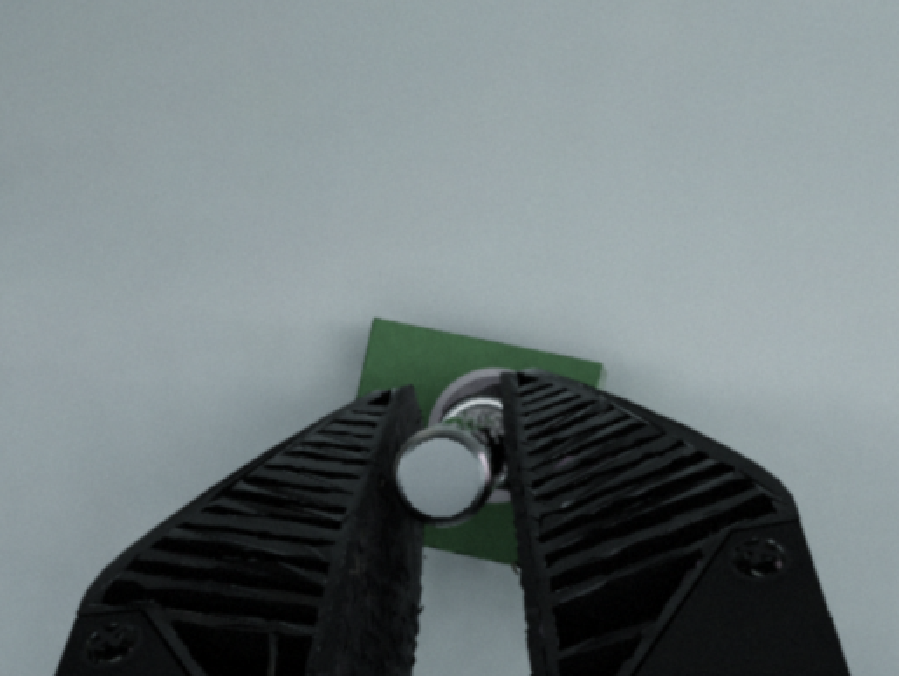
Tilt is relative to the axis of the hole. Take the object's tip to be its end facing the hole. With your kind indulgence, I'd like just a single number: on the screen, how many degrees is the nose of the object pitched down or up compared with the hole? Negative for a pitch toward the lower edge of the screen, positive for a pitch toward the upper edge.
+4°
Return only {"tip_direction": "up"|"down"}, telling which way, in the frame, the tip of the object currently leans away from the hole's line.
{"tip_direction": "up"}
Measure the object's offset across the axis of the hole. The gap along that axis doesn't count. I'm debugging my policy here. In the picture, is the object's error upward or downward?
Downward
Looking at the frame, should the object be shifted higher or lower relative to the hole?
Higher
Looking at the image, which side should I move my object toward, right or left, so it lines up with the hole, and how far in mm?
Right, 1 mm
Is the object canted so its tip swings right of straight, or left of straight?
Left
